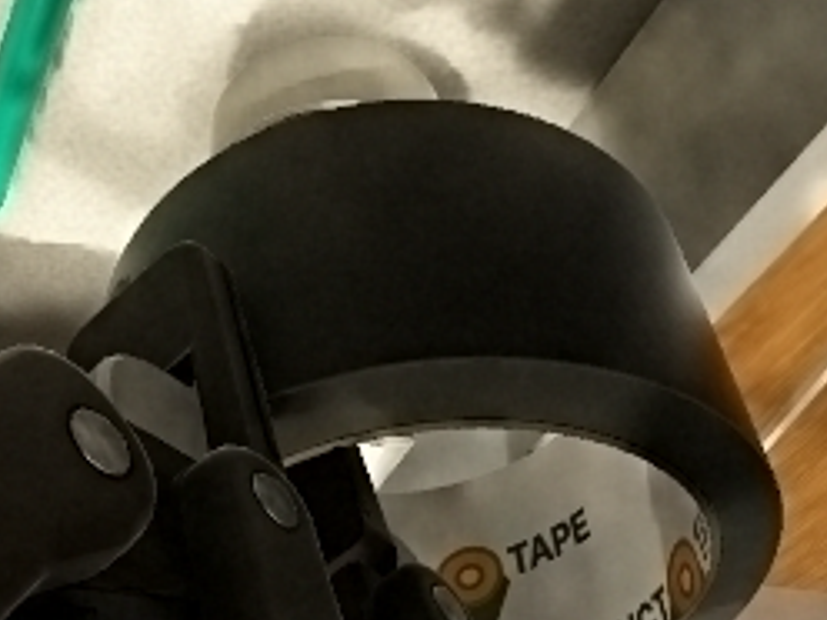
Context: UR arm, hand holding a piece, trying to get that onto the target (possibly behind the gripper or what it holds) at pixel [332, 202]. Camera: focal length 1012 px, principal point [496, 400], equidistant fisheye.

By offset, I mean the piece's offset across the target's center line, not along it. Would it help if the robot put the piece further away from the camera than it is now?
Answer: Yes
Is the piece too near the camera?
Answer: Yes
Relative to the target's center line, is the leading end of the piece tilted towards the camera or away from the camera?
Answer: Away
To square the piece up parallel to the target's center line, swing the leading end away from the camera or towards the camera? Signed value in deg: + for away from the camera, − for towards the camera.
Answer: -4
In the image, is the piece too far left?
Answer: No
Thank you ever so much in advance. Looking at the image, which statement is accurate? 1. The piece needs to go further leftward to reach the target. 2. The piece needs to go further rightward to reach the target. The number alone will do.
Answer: 1
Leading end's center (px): [398, 351]
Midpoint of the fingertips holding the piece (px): [195, 340]
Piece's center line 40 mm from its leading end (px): [424, 559]
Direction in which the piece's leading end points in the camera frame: [-0.15, -0.75, 0.64]
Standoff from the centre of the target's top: 40.7 mm
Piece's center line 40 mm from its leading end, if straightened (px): [430, 568]
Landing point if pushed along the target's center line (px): [376, 187]
